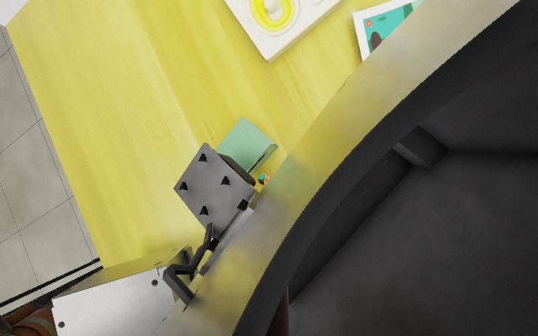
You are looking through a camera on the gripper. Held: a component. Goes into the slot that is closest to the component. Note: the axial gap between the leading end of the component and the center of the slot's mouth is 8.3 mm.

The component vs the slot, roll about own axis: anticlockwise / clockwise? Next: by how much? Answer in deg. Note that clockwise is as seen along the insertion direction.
0 degrees

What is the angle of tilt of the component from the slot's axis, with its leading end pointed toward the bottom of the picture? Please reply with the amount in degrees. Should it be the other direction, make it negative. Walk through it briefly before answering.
Leading end at (259, 175)
10 mm back along its center line: (268, 182)
If it were straight, that would be at (267, 183)
The difference has a component of 1.4 px toward the top of the picture
At about 1.15 px/mm, that's 1.4 / 1.15 = 1.2 mm
Its rear end leans asin(1.2 / 10) = 7° that way, so its leading end points toward the bottom of the picture
=> +7

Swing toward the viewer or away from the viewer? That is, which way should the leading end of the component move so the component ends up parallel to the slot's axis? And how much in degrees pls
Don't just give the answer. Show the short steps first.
If it were straight, the component would be seen about 81° from end-on
It's seen about 89° from end-on
Its rear end leans 89 - 81 = 8° away from the viewer, so its leading end points toward the viewer
=> away, 8 degrees
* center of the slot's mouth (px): (252, 168)
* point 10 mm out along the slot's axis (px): (260, 176)
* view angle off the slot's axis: 78 degrees
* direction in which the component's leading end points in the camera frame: [-0.80, -0.60, 0.00]
